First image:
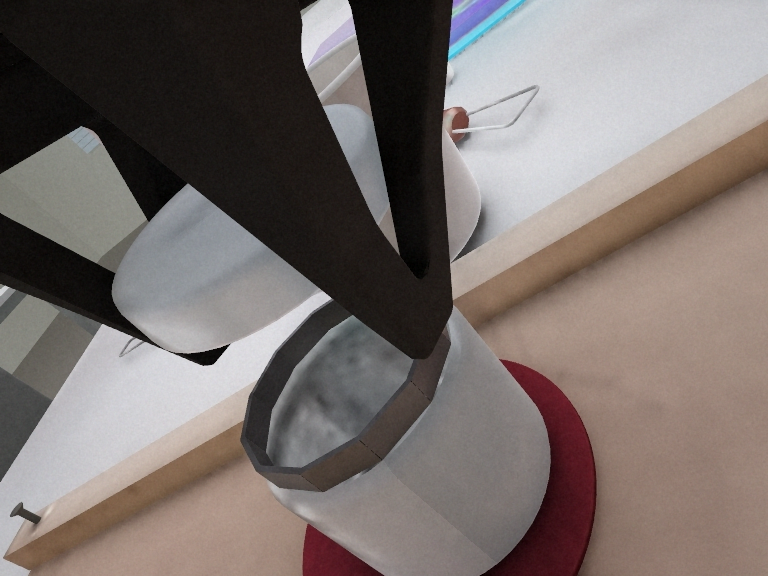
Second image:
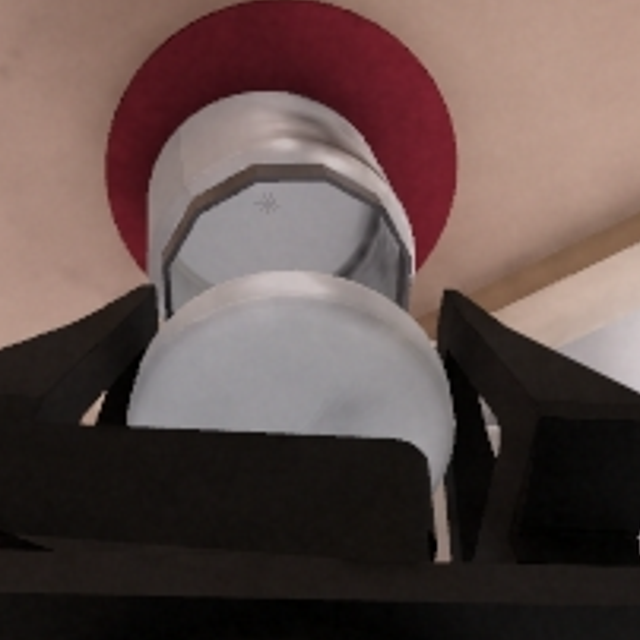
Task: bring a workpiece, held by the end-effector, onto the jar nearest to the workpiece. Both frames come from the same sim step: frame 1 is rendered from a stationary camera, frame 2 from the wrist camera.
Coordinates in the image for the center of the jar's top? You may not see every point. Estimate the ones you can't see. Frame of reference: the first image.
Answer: (331, 362)
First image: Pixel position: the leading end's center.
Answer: (267, 234)
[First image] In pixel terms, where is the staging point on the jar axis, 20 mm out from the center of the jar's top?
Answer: (270, 305)
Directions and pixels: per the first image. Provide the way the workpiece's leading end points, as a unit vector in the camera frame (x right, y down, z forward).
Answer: [0.48, 0.67, 0.57]
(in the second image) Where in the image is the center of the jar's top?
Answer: (290, 293)
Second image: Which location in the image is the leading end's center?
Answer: (294, 411)
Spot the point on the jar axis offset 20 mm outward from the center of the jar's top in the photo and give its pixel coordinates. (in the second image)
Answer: (302, 339)
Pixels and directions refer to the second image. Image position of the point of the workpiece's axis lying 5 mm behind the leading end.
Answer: (294, 426)
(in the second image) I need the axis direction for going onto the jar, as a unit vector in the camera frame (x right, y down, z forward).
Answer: [-0.22, -0.53, 0.82]
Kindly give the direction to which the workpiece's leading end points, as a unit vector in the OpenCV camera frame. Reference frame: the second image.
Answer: [-0.07, -0.52, 0.85]
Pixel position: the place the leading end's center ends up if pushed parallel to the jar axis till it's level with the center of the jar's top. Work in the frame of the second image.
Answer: (278, 336)
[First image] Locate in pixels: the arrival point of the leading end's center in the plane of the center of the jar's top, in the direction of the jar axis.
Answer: (356, 325)
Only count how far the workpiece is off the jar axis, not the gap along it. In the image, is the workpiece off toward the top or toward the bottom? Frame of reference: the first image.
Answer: Top
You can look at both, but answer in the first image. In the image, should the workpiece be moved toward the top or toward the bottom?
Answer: Bottom
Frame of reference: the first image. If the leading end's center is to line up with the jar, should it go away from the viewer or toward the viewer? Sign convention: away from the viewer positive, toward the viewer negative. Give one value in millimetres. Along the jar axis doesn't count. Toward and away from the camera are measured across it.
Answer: -4
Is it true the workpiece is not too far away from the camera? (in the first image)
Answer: No
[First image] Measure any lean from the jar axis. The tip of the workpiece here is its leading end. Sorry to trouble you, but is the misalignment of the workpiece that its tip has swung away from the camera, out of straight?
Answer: Yes
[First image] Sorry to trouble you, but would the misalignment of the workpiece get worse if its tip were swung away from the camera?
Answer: Yes
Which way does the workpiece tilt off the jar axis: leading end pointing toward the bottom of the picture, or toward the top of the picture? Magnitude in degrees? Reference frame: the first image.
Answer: Down, 4.1 deg
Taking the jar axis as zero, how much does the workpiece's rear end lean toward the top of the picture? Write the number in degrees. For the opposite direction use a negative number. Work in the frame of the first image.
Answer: 4.1
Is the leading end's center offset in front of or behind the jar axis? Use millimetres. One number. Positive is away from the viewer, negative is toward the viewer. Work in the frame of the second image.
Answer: 10
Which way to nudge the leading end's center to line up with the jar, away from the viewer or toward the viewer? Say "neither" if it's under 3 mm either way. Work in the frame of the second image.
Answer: Toward
